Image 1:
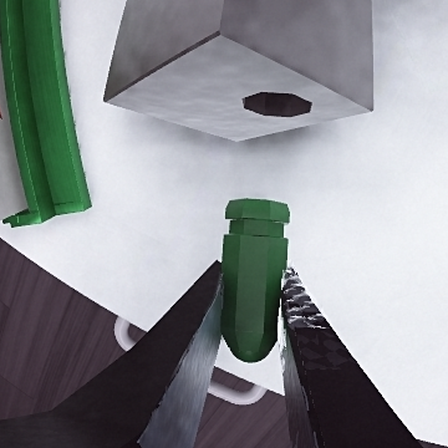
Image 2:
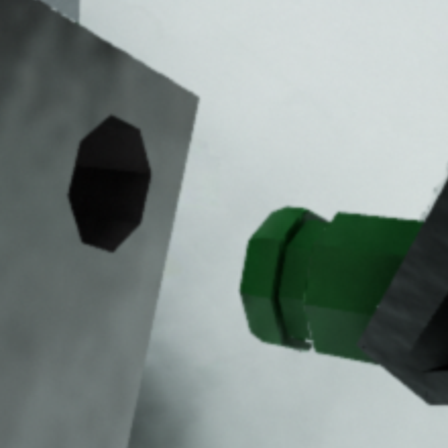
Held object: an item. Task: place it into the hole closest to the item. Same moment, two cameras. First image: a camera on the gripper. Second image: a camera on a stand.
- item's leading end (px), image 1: (258, 202)
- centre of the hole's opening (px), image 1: (277, 105)
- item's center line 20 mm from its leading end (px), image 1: (254, 276)
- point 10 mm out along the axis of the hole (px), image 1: (274, 141)
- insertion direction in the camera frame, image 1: [0.05, -0.97, 0.22]
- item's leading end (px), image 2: (270, 275)
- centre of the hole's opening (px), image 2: (111, 184)
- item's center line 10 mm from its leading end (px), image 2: (342, 286)
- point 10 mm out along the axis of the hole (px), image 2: (171, 191)
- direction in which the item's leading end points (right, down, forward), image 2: [-0.81, -0.03, 0.58]
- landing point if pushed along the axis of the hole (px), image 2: (113, 249)
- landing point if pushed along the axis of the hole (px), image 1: (265, 115)

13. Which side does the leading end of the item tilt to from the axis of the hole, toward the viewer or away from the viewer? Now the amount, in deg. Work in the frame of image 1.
away, 1°

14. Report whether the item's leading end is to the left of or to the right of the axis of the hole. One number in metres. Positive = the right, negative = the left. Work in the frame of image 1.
-0.0030

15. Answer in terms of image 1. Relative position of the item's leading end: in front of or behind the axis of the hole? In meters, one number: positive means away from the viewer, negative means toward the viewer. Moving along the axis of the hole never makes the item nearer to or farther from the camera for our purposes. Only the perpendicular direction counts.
0.0089

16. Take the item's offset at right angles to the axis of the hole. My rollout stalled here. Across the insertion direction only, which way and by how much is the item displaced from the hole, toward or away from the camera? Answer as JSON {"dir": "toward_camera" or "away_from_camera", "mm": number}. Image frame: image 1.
{"dir": "away_from_camera", "mm": 8.9}

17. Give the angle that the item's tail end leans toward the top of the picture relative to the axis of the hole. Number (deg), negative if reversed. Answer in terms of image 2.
1
